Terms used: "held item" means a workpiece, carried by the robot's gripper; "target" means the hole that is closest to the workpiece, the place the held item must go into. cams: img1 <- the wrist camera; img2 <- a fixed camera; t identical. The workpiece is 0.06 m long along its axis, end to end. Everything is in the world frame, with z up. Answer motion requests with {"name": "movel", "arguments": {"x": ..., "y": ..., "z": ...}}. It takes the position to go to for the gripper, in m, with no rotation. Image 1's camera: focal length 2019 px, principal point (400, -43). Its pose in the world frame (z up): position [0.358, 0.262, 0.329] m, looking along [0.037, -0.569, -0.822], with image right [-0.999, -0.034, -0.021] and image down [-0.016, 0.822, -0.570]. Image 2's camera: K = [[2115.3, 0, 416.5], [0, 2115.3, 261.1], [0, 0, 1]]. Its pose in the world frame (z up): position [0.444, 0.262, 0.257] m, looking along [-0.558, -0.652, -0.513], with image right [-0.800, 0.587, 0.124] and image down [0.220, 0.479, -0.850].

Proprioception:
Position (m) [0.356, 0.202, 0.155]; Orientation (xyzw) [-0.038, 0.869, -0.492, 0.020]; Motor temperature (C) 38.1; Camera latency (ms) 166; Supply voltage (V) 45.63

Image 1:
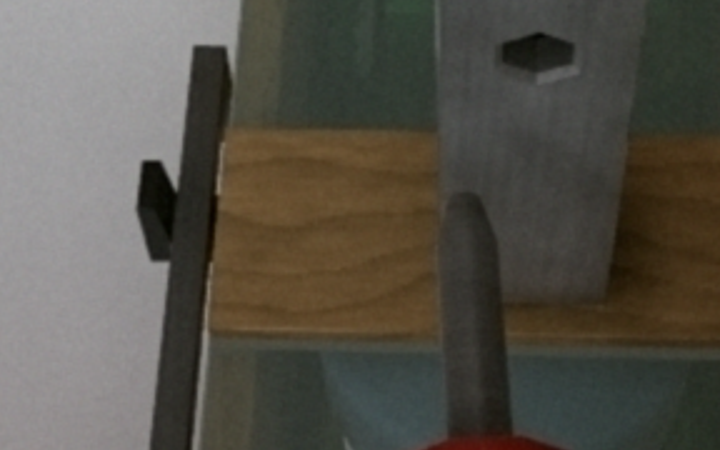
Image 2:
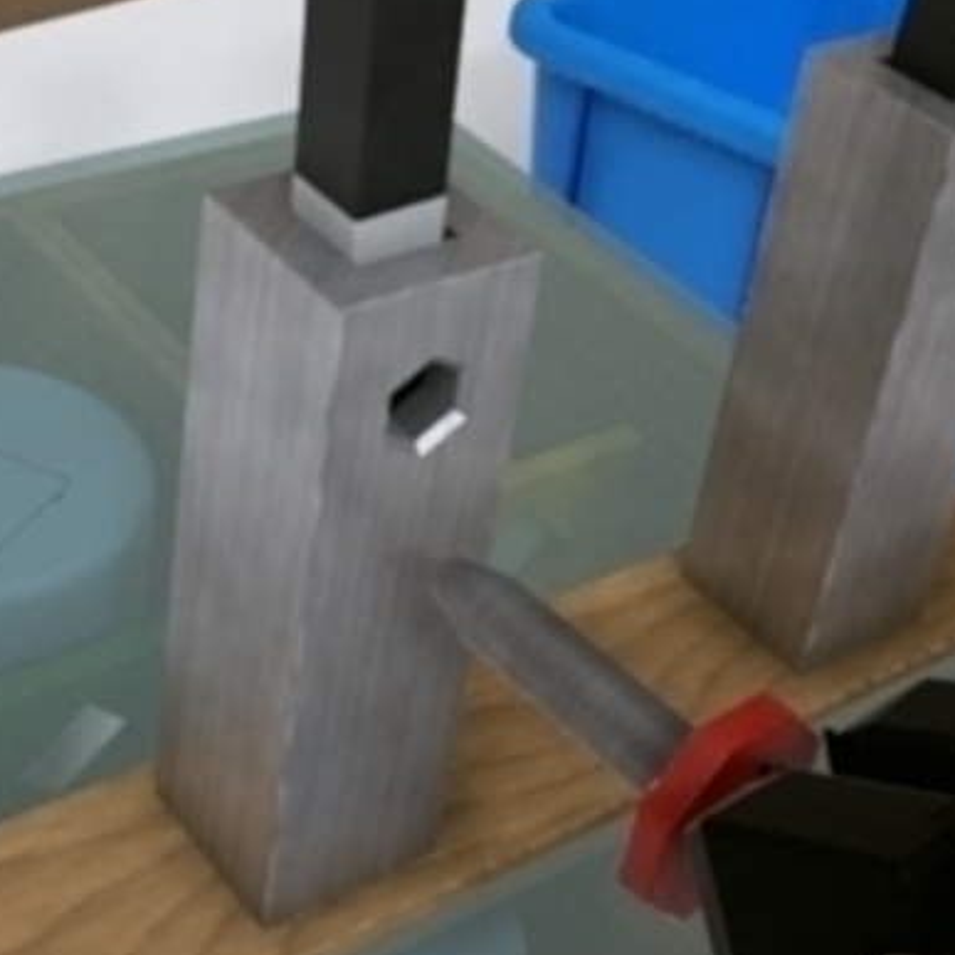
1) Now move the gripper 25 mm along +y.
{"name": "movel", "arguments": {"x": 0.356, "y": 0.227, "z": 0.155}}
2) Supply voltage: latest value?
45.63 V
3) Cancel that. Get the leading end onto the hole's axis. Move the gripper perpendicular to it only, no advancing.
{"name": "movel", "arguments": {"x": 0.349, "y": 0.202, "z": 0.160}}
